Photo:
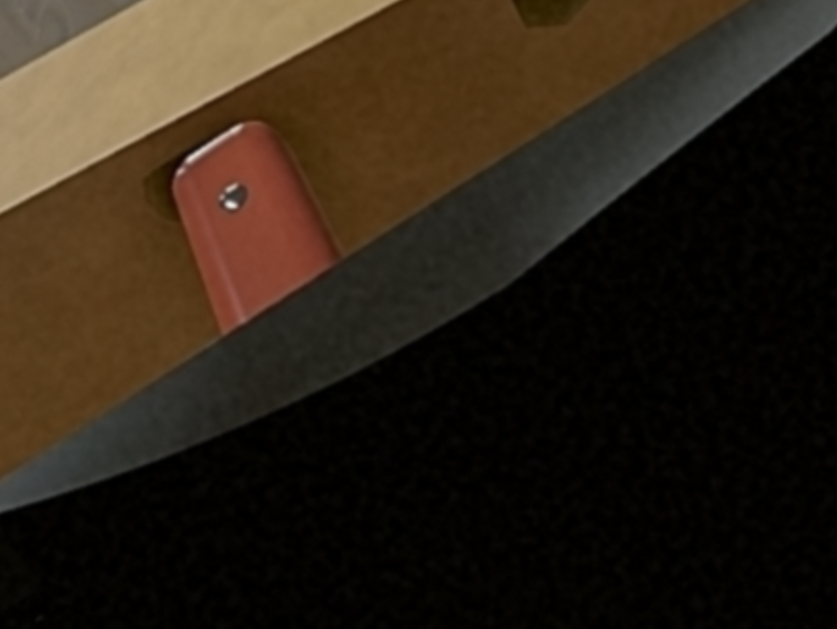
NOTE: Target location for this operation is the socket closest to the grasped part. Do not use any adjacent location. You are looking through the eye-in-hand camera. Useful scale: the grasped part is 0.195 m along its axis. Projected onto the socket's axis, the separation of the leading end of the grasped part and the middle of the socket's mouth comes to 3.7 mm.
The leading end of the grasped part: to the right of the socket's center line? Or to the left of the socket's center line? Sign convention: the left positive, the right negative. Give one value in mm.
-4.0
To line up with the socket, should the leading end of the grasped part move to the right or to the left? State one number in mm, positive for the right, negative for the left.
-4.0
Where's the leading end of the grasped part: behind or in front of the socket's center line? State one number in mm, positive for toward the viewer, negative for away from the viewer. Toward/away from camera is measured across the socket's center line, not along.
+7.2
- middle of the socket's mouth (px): (201, 178)
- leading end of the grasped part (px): (225, 154)
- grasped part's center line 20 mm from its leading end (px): (267, 254)
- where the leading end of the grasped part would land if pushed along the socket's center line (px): (222, 137)
